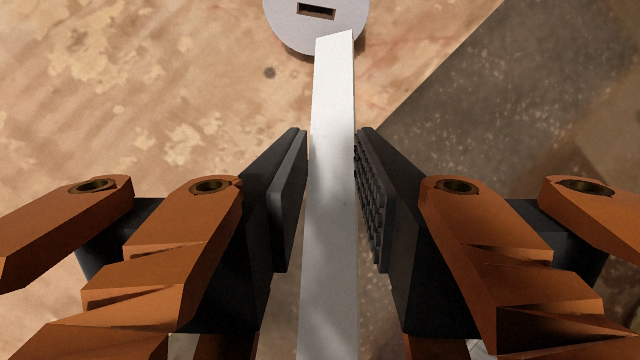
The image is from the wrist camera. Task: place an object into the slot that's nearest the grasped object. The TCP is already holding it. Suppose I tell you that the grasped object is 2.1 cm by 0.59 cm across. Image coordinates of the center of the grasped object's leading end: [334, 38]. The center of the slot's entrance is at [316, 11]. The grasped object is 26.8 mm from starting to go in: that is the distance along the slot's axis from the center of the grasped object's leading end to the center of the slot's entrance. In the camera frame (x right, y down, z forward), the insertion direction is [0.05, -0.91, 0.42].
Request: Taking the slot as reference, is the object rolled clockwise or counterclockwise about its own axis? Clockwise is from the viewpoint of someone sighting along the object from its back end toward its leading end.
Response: counterclockwise

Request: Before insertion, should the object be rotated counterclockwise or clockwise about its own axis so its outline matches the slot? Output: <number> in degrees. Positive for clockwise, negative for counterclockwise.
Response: 26

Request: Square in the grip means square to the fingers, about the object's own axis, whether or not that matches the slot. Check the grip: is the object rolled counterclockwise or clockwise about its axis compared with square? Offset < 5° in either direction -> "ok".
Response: counterclockwise

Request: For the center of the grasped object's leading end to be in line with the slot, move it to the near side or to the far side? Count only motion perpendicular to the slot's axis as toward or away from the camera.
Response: far side

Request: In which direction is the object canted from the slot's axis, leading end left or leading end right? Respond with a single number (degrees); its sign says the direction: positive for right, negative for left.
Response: -1

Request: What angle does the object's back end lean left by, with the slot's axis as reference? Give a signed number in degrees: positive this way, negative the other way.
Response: -1

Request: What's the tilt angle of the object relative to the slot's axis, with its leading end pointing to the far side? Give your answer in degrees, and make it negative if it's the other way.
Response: -1

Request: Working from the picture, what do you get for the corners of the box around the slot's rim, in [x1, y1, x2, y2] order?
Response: [298, 2, 334, 19]

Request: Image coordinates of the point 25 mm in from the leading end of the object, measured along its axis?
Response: [334, 70]

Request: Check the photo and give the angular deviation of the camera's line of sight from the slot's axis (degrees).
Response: 33

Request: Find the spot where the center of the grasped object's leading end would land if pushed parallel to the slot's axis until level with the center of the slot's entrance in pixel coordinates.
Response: [335, 8]
